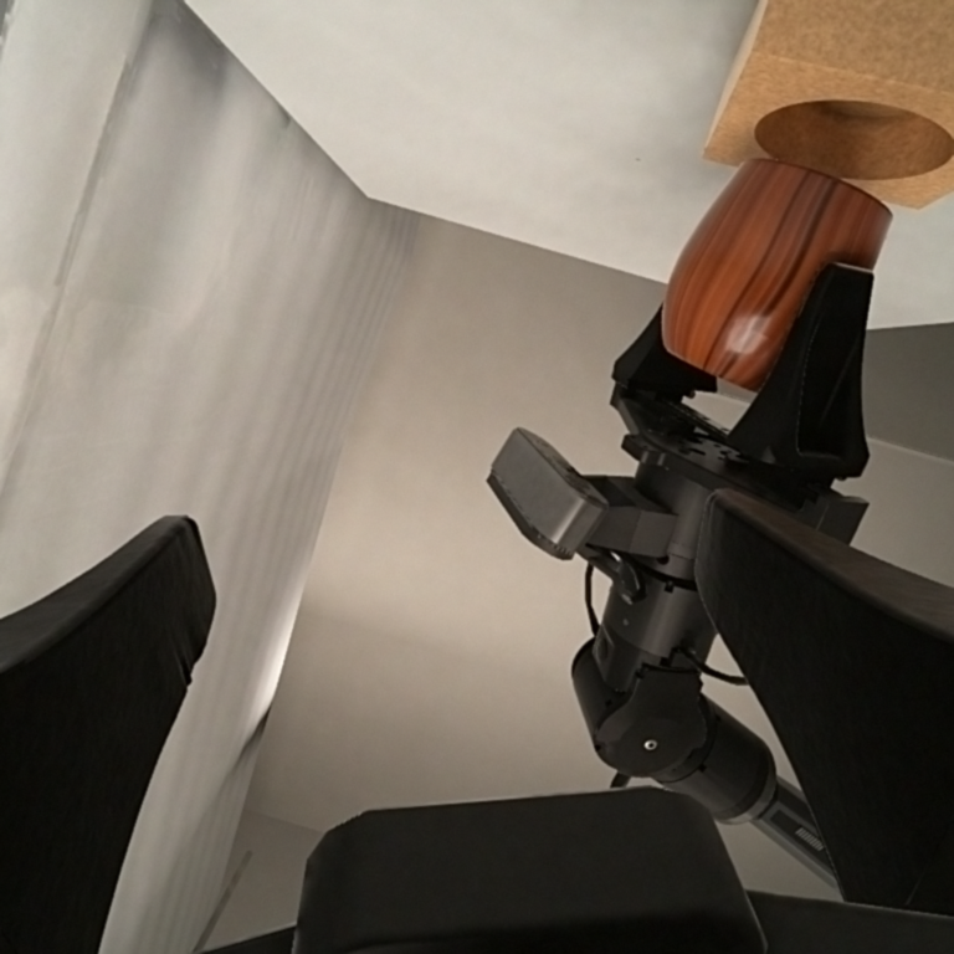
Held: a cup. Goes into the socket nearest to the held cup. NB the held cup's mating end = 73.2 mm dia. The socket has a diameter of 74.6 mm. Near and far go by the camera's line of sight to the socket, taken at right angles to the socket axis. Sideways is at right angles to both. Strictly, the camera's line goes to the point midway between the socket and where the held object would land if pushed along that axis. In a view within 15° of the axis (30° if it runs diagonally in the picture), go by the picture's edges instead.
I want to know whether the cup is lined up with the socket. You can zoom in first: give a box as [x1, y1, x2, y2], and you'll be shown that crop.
[394, 0, 954, 560]
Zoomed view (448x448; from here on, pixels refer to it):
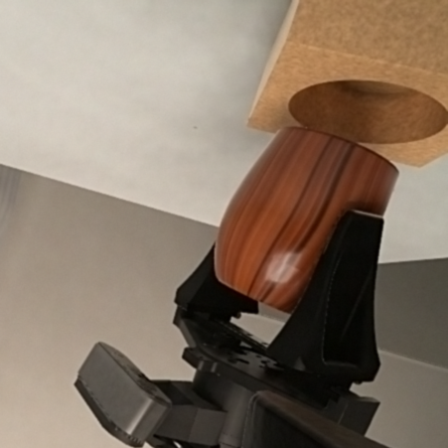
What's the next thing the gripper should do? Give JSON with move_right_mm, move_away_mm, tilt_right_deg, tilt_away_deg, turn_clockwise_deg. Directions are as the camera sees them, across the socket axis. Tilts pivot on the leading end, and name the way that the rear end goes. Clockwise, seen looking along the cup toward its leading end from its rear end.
{"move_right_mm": 5.7, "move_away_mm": 5.4, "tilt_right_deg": 10, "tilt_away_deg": -7, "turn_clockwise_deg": 0}
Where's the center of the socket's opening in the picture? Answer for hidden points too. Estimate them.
[363, 115]
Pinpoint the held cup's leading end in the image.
[337, 151]
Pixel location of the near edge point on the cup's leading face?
[340, 136]
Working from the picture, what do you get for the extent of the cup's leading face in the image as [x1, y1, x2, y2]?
[279, 124, 400, 177]
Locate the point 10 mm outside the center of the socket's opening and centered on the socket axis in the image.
[355, 135]
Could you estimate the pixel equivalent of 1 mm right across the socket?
2.1
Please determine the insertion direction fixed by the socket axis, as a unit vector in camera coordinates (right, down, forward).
[0.27, -0.94, -0.19]
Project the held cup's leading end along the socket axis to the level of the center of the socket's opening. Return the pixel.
[352, 109]
